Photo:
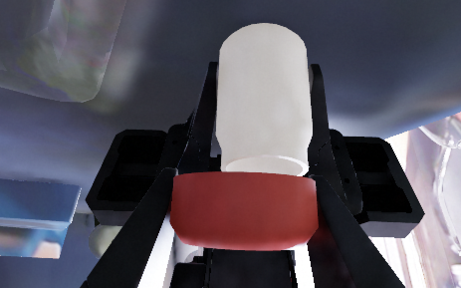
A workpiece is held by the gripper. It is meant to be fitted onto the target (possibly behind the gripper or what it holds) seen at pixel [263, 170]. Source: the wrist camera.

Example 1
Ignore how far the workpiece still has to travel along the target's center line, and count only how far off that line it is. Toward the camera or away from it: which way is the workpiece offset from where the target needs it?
Toward
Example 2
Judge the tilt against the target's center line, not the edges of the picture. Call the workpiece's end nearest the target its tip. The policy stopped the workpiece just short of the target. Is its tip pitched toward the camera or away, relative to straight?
Its tip is pitched toward the camera.
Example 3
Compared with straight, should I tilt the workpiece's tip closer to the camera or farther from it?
Farther from the camera.
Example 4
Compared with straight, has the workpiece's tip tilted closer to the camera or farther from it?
Closer to the camera.
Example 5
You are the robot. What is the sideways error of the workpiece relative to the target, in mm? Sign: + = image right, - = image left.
-7 mm
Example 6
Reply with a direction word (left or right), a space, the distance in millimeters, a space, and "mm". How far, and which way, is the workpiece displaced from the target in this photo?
left 7 mm
